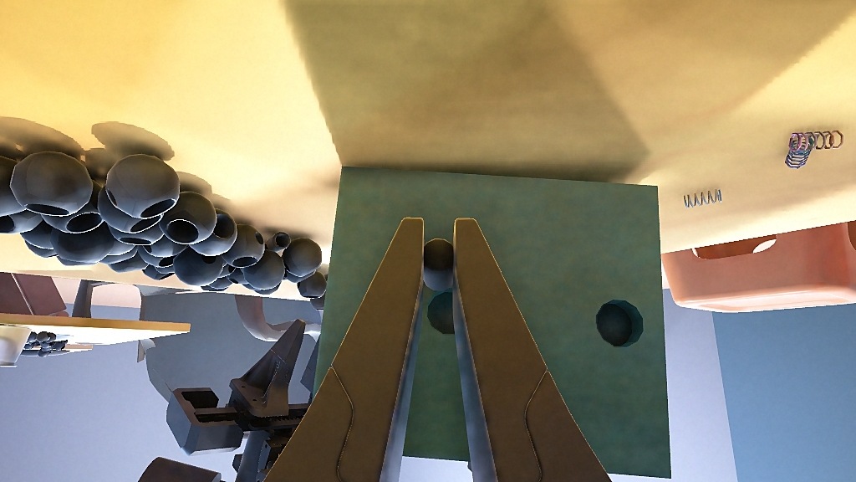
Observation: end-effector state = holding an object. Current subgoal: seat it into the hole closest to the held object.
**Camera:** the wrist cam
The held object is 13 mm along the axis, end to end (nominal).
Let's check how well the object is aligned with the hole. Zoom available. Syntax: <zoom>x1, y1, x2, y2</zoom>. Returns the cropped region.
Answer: <zoom>370, 230, 500, 360</zoom>
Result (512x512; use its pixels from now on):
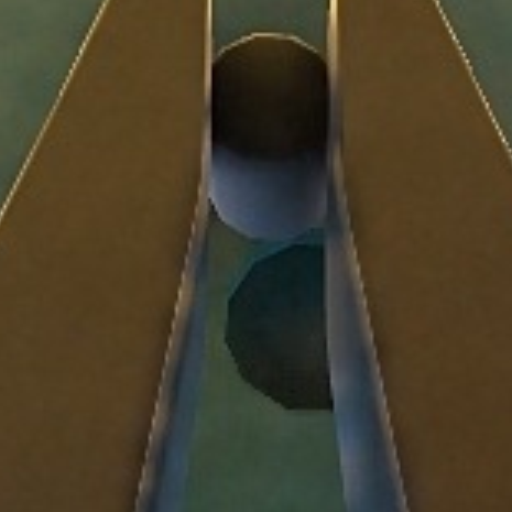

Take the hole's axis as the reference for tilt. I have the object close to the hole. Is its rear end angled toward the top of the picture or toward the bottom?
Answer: Top

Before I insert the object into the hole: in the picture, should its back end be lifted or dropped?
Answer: Dropped

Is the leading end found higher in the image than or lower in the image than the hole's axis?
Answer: Higher

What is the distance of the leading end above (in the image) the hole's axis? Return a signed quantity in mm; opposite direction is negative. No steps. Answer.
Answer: 5.4
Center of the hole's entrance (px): (314, 318)
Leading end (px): (272, 182)
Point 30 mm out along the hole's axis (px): (327, 257)
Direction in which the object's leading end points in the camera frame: [0.04, 0.44, 0.90]

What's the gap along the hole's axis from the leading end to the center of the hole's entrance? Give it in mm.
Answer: Can't tell exactly when looking along the axis: roughly 12 to 26 mm. A side view would settle it.
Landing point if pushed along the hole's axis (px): (270, 241)
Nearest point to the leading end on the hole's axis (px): (324, 274)
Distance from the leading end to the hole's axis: 6.2 mm
